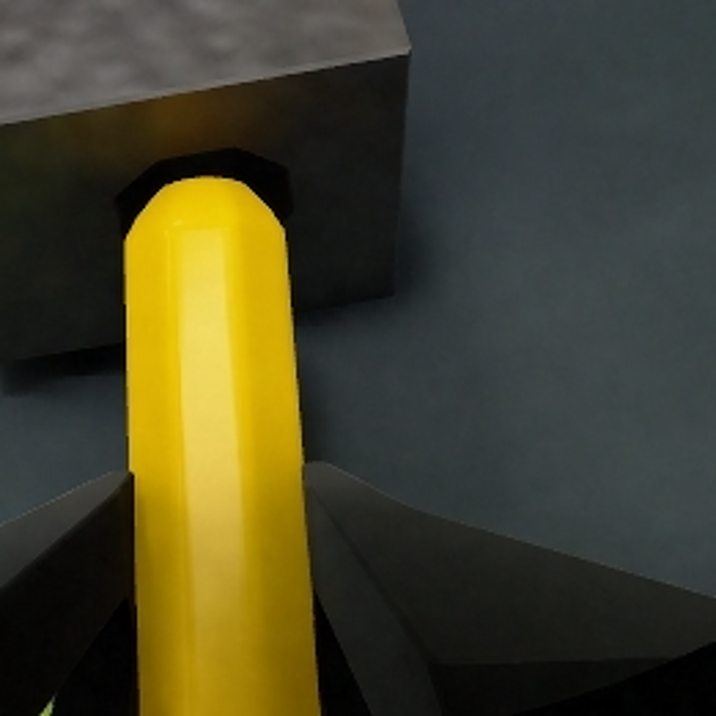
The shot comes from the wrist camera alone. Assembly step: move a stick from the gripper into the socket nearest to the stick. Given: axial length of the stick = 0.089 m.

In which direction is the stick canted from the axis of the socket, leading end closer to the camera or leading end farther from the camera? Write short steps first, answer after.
If it were straight, the stick would be seen about 55° from end-on
It's seen about 67° from end-on
Its back end leans 67 - 55 = 12° farther from the camera, so its leading end points closer to the camera
Answer: closer
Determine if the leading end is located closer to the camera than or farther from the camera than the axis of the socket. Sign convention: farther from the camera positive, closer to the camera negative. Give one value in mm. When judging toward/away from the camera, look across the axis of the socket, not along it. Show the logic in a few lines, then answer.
Leading end at (203, 195), socket at (205, 206)
Gap along the axis ≈ 4.2 mm
Pushed straight in, it lands at (198, 165)
Its miss has a component of 41.2 px closer to the camera
Scale that way ≈ 4.8 px/mm
Offset = 41.2 / 4.8 = 8.6 mm
Answer: -8.6
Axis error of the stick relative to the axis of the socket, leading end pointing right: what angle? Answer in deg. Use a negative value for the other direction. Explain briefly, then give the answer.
Leading end at (203, 195)
50 mm back along its center line: (227, 665)
If it were straight, that would be at (282, 643)
The difference has a component of 61.0 px left
At about 10.62 px/mm, that's 61.0 / 10.62 = 5.7 mm
Its back end leans asin(5.7 / 50) = 7° that way, so its leading end points right
Answer: 7
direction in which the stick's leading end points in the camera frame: [-0.03, -0.91, 0.42]
